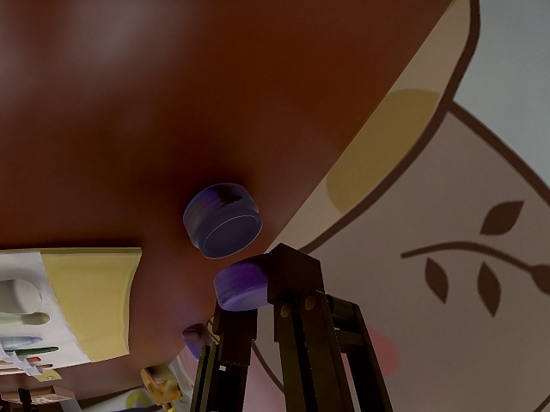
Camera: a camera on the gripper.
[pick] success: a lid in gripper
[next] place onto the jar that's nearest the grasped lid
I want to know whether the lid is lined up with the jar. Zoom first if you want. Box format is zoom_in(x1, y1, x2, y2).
zoom_in(190, 180, 330, 320)
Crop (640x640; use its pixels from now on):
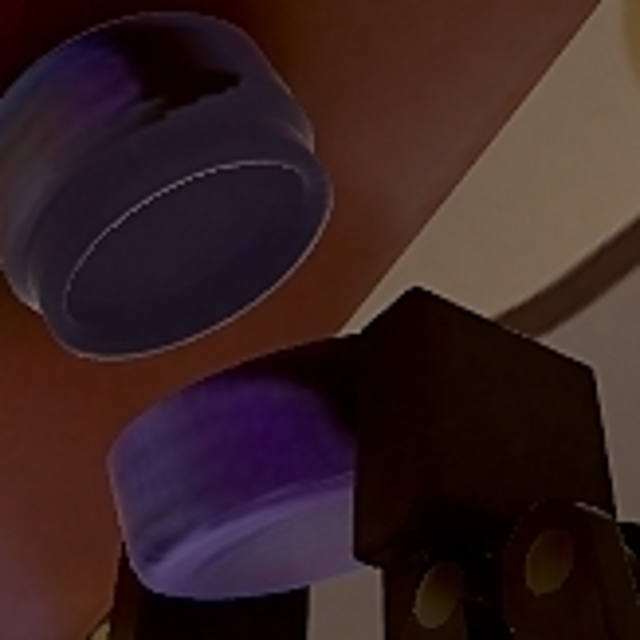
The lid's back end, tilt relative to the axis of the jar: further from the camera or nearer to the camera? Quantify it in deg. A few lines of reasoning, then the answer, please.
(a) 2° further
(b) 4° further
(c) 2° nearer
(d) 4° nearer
If it were straight, the lid would be seen about 72° from end-on
It's seen about 70° from end-on
Its back end leans 72 - 70 = 2° nearer to the camera, so its leading end points further from the camera
=> c
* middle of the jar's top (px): [195, 263]
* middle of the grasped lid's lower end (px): [301, 427]
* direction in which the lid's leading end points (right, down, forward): [-0.31, -0.77, 0.55]
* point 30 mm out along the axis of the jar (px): [358, 523]
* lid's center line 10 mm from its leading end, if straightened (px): [360, 518]
